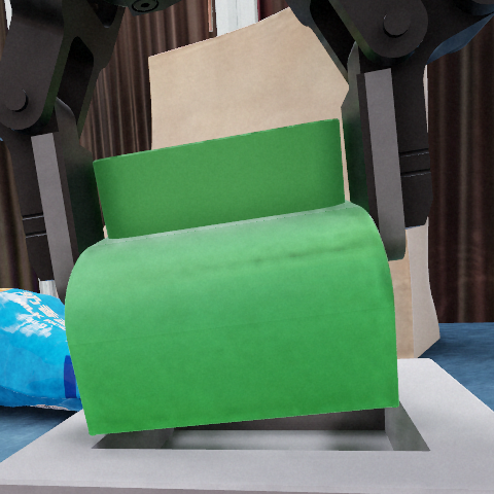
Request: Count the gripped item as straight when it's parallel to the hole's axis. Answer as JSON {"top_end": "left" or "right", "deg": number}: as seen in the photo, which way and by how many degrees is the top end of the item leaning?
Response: {"top_end": "left", "deg": 4.1}

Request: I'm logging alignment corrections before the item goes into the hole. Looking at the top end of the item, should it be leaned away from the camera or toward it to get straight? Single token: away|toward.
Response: away

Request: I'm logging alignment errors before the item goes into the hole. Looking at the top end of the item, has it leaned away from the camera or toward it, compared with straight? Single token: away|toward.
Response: toward

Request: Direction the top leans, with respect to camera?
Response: Toward the camera.

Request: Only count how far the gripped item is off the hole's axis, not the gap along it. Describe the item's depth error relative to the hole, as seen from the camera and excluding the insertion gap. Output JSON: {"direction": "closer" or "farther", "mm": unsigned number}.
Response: {"direction": "farther", "mm": 3.2}

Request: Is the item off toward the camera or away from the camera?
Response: away from the camera

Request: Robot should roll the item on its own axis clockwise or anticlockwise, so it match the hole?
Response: clockwise

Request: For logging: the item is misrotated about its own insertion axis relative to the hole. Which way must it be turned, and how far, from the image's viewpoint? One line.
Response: clockwise 5.2 degrees

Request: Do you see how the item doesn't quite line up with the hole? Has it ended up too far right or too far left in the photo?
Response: It's ended up too far left.
